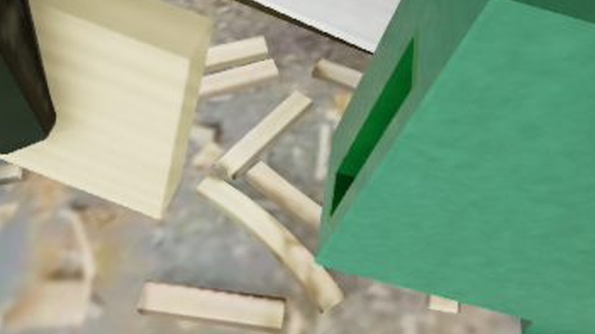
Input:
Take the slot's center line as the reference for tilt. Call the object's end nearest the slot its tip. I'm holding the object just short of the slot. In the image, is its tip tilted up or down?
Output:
Down

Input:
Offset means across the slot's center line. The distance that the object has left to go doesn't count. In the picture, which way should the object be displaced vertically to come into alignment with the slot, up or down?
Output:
Up

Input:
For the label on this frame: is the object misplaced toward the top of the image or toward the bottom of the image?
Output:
Bottom

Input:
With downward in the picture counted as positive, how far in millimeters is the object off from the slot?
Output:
+5.4 mm

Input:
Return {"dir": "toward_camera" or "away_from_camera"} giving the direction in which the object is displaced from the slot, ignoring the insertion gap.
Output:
{"dir": "toward_camera"}

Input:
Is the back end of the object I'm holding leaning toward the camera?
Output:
No.

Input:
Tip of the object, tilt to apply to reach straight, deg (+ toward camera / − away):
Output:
-3°

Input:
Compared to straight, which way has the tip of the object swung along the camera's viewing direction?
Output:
Toward the camera
